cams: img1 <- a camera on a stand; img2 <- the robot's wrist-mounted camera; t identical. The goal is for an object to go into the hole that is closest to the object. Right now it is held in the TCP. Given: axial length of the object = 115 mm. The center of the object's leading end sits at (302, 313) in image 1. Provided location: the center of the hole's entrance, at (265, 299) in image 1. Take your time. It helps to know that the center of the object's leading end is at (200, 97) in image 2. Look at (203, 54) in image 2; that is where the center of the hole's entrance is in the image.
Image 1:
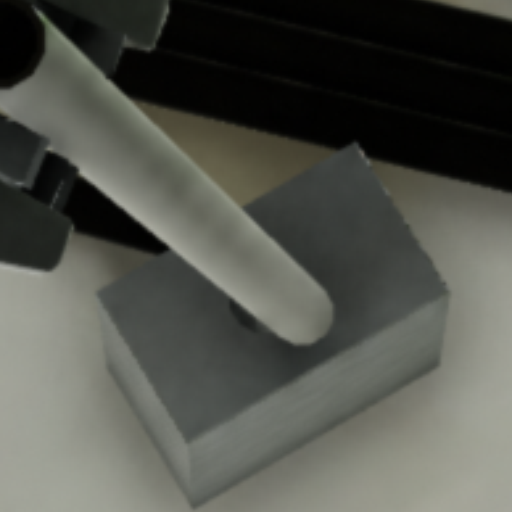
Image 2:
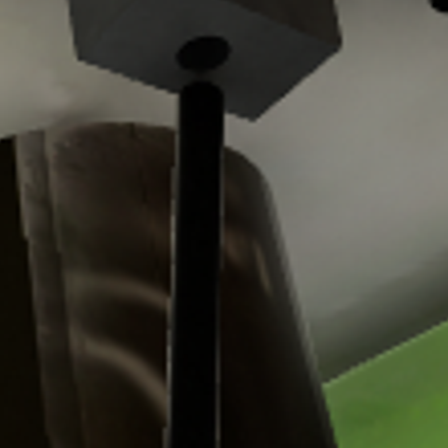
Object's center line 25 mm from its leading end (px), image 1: (256, 272)
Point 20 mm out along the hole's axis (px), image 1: (264, 222)
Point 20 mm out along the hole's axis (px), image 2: (239, 258)
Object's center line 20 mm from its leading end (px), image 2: (195, 295)
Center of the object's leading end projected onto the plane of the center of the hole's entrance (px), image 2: (196, 75)
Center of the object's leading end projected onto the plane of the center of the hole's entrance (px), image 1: (301, 321)
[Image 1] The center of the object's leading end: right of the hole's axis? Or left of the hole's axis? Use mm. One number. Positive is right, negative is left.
+2.4
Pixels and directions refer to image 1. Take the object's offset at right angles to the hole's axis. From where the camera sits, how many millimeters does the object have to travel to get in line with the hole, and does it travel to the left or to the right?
2.4 mm, to the left
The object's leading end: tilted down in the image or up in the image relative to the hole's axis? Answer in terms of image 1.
Up
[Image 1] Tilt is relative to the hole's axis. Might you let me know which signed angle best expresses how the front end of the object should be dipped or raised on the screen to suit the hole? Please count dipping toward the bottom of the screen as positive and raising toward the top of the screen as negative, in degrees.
+8°
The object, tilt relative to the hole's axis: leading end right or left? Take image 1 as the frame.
Right
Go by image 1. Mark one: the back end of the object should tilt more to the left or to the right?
right
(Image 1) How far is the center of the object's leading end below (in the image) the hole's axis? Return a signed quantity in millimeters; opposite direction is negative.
+1.6
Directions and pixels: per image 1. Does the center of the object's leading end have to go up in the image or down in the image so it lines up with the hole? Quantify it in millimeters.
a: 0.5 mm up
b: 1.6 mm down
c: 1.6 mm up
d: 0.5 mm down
c
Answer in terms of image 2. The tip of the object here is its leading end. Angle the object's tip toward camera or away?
toward
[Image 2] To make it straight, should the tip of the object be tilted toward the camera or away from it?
The tip should be tilted 5° toward the camera.
